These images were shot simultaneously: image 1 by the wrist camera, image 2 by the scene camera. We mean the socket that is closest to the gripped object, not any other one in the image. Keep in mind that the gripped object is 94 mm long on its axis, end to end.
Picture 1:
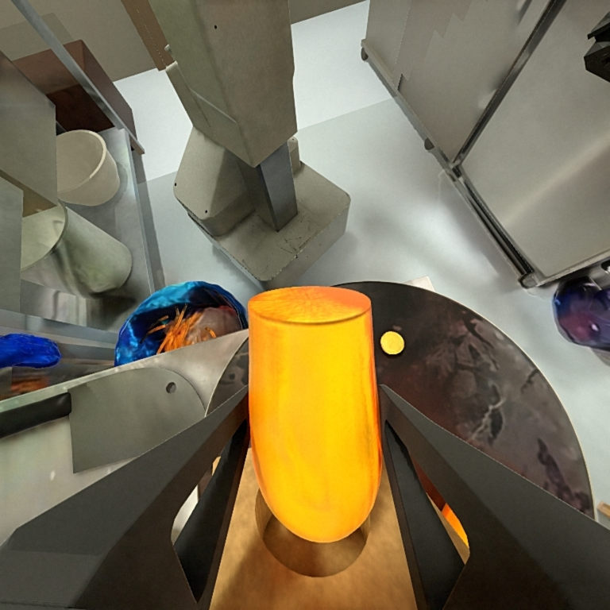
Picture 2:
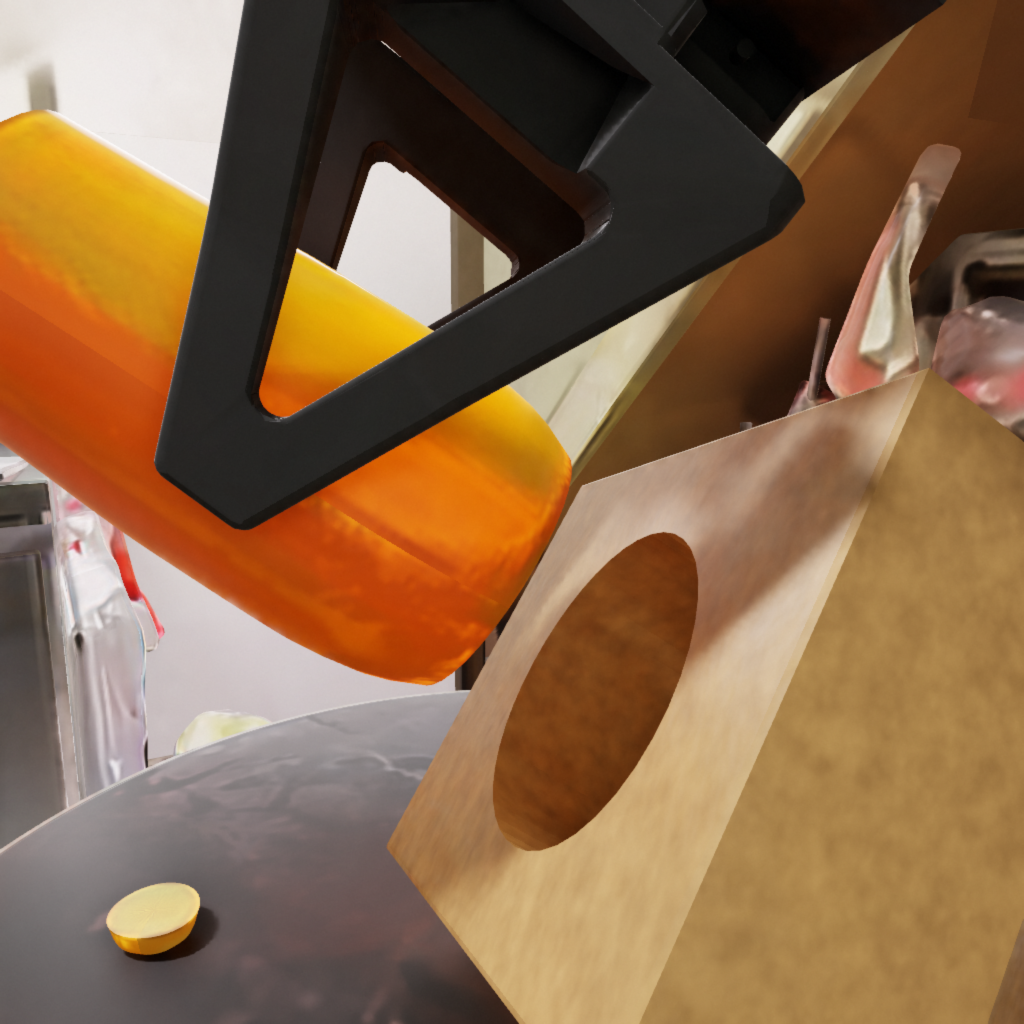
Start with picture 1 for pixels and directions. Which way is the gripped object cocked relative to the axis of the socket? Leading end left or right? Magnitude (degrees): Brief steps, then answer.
Leading end at (317, 484)
50 mm back along its center line: (312, 399)
If it were straight, that would be at (313, 398)
The difference has a component of 0.8 px left
At about 2.35 px/mm, that's 0.8 / 2.35 = 0.3 mm
Its tail end leans asin(0.3 / 50) = 0° that way
Final answer: 0°
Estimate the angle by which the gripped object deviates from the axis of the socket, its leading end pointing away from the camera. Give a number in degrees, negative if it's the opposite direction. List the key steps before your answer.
If it were straight, the gripped object would be seen about 36° from end-on
It's seen about 35° from end-on
Its tail end leans 36 - 35 = 1° toward the camera, so its leading end points away from the camera
Final answer: 1
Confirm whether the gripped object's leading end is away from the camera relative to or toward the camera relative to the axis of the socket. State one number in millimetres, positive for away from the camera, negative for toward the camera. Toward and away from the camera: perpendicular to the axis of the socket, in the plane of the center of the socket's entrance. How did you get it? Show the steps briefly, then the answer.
Picture 1: leading end at (317, 484), socket at (310, 502)
Picture 2: leading end at (494, 563), socket at (590, 679)
Let g be the gap along the axis, d the offset away from picture 1's camera, and s the offset to the right in picture 1
s ≈ 3.7 mm
In picture 1 it looks 6.7 mm out along the axis: 0.54 g + 0.84 d - 0.02 s = 6.7
In picture 2 it looks 23.9 mm out along the axis: 0.92 g + 0.05 d + 0.38 s = 23.9
Solving: g = 24.9 mm, d = -7.9 mm
Final answer: -7.9
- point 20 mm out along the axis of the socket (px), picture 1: (309, 475)
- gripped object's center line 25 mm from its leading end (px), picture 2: (371, 484)
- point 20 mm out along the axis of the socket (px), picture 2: (495, 621)
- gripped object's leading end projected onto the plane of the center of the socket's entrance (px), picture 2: (609, 635)
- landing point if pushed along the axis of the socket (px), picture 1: (318, 519)
